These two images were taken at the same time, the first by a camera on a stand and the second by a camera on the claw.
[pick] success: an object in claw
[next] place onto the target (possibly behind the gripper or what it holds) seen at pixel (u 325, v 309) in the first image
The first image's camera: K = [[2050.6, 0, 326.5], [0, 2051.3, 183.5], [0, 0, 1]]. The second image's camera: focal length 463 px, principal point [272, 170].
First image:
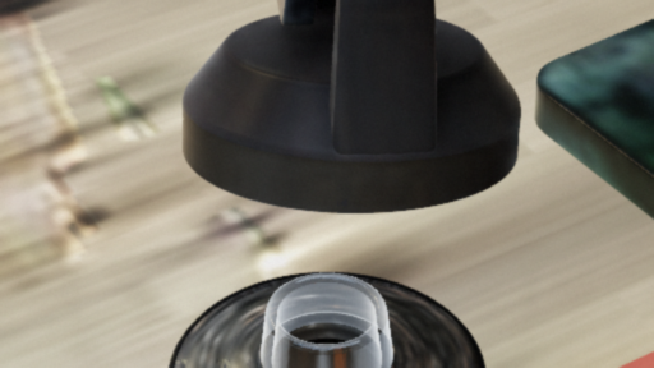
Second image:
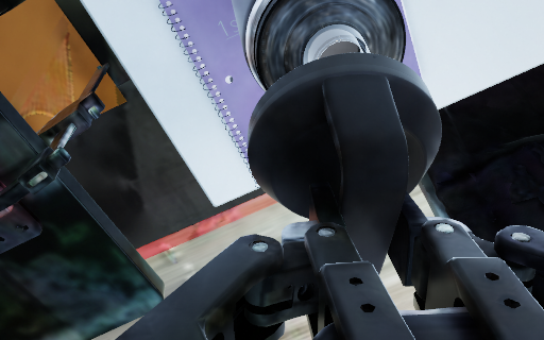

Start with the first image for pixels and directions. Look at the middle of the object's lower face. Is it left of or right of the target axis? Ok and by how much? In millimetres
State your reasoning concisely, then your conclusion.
Leading end at [350, 148], target at [325, 309]
Gap along the axis ≈ 32.8 mm
Pushed straight on, it lands at [350, 260]
Its miss has a component of 24.4 px right
Scale that way ≈ 4.27 px/mm
Offset = 24.4 / 4.27 = 5.7 mm
Answer: right, 5.7 mm

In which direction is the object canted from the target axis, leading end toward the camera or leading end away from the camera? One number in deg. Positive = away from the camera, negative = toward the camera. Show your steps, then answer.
Leading end at [350, 148]
30 mm back along its center line: [353, 22]
If it were straight, that would be at [350, 37]
The difference has a component of 18.8 px away from the camera
At about 2.46 px/mm, that's 18.8 / 2.46 = 7.6 mm
Its rear end leans asin(7.6 / 30) = 15° that way, so its leading end points toward the camera
Answer: -15

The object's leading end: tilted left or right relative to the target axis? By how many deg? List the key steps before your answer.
Leading end at [350, 148]
30 mm back along its center line: [353, 22]
If it were straight, that would be at [350, 37]
The difference has a component of 3.4 px right
At about 4.53 px/mm, that's 3.4 / 4.53 = 0.8 mm
Its rear end leans asin(0.8 / 30) = 2° that way, so its leading end points left
Answer: left, 2 deg

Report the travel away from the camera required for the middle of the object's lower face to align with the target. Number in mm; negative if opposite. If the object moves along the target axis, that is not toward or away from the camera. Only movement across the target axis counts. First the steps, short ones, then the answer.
The first image: leading end at [350, 148], target at [325, 309]
The second image: leading end at [339, 132], target at [342, 66]
Let g be the gap along the axis, d the offset away from the first image's camera, and s the offset to the right in the first image
s ≈ 5.7 mm
In the first image it looks 36.6 mm out along the axis: 0.76 g + 0.65 d - 0.01 s = 36.6
In the second image it looks -17.2 mm across the axis (right is positive): -0.74 d - 0.67 s = -17.2
Solving: g = 32.8 mm, d = 18.1 mm
Answer: -18.1

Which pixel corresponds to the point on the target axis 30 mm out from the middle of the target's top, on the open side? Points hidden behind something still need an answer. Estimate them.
[324, 206]

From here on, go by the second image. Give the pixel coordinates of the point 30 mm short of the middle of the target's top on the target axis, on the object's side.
[361, 90]

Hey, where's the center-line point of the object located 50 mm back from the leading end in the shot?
[362, 229]

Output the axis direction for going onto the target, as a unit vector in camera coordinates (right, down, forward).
[-0.12, -0.52, 0.85]

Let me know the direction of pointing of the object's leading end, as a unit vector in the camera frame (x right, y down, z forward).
[-0.06, -0.72, 0.69]

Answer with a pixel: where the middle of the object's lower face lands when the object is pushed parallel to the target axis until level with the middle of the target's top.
[322, 101]

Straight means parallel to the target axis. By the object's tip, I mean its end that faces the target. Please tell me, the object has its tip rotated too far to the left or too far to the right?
Too far to the right.

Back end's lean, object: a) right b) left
b
